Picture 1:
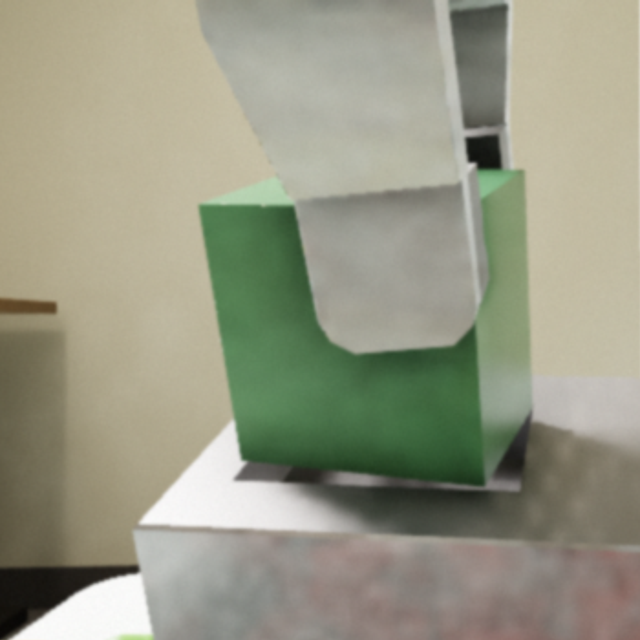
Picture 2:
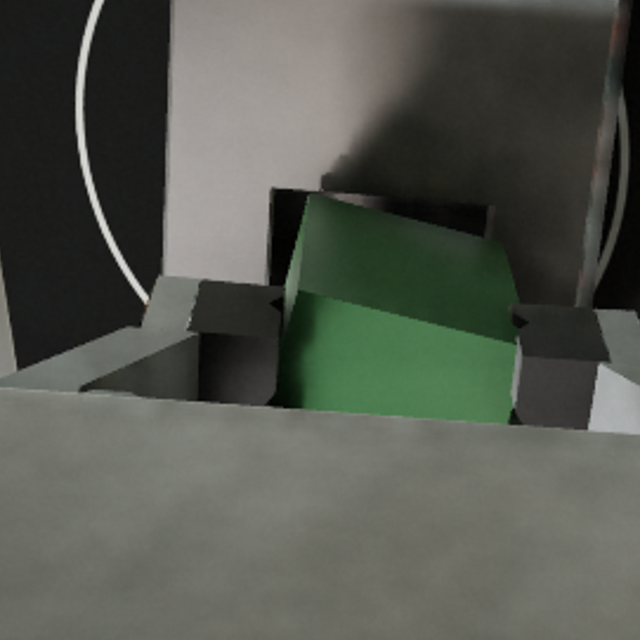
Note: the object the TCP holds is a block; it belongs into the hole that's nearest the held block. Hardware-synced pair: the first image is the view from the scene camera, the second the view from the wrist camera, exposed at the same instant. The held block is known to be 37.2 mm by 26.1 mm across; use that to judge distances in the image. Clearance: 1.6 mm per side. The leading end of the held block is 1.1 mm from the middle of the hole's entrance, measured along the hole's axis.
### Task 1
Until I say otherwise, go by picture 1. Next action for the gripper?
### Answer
Turn the block 10.5° counterclockwise, as seen from its back end. Then push it straight in.
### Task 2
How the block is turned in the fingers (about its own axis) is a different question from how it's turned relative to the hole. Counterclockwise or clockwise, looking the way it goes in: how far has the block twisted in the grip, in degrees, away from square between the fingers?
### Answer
clockwise, 10.3 degrees
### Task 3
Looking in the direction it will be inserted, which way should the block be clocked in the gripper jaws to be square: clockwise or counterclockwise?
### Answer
Counterclockwise
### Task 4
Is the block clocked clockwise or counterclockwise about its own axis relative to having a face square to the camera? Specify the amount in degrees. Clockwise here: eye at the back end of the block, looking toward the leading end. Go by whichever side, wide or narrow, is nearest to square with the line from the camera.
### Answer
clockwise, 24.8°
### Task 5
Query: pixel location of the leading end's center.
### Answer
(393, 432)
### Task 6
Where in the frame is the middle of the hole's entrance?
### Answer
(395, 439)
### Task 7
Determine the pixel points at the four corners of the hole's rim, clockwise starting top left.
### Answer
(296, 398), (533, 404), (519, 491), (231, 480)
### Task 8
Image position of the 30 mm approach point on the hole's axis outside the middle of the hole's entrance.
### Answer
(382, 246)
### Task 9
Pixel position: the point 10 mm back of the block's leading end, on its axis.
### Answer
(387, 372)
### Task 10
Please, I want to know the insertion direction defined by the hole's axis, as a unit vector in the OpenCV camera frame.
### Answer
[0.03, 0.93, 0.36]
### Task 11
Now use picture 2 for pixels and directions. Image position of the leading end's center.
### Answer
(369, 346)
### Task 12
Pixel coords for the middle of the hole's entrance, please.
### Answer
(370, 341)
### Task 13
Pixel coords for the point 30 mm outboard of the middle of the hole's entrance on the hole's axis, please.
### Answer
(368, 429)
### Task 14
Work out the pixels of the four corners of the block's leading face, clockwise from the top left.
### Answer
(309, 192), (503, 242), (425, 488), (243, 444)
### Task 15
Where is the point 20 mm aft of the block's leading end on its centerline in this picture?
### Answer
(370, 406)
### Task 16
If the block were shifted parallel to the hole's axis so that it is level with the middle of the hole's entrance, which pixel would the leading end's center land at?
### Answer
(370, 343)
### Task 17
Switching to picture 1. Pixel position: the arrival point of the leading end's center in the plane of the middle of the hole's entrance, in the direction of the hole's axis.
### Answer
(393, 439)
